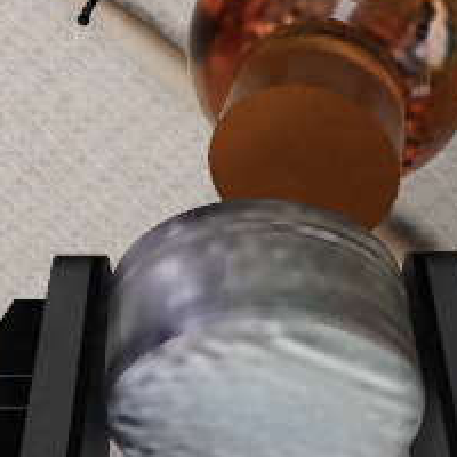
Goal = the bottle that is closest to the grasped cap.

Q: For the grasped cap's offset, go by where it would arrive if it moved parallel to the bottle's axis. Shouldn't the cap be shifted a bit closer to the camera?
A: No
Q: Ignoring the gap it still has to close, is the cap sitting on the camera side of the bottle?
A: Yes
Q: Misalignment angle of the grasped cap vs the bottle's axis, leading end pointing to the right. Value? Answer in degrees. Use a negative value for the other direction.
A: -15
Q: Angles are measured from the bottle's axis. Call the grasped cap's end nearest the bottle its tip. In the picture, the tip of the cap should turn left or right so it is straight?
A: right
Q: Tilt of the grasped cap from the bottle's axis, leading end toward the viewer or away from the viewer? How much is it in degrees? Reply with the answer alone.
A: toward, 5 deg
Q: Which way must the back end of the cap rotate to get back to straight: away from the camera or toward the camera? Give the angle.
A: Toward the camera, 5°
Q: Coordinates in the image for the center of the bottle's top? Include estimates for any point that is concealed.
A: (301, 170)
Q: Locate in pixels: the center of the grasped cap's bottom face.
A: (256, 303)
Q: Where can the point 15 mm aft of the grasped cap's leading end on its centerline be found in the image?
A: (259, 397)
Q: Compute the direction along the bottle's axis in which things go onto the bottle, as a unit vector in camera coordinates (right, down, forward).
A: [0.23, -0.50, 0.84]
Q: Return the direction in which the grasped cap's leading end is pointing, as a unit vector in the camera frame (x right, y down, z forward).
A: [-0.01, -0.62, 0.78]
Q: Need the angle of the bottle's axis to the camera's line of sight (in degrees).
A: 35 deg
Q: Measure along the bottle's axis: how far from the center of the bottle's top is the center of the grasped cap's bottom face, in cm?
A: 3.9 cm
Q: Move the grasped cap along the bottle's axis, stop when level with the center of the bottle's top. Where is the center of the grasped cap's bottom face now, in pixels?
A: (302, 154)
